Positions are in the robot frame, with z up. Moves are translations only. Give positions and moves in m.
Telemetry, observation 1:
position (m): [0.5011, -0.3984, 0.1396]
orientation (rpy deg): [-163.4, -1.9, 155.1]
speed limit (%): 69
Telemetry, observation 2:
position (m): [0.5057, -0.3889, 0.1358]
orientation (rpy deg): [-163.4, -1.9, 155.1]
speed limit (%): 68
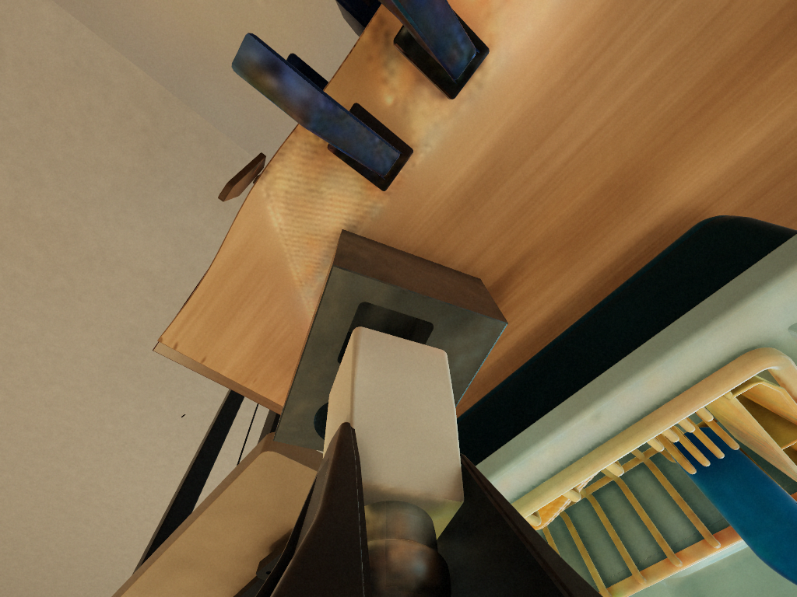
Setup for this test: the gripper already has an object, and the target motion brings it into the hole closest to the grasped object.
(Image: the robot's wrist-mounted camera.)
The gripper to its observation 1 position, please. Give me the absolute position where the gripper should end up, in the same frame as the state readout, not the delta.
[0.5011, -0.3984, 0.1396]

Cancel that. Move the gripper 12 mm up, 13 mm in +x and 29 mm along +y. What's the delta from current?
[0.0130, 0.0290, 0.0120]

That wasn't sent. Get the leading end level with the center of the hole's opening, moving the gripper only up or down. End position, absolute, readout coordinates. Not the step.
[0.5057, -0.3889, 0.0992]
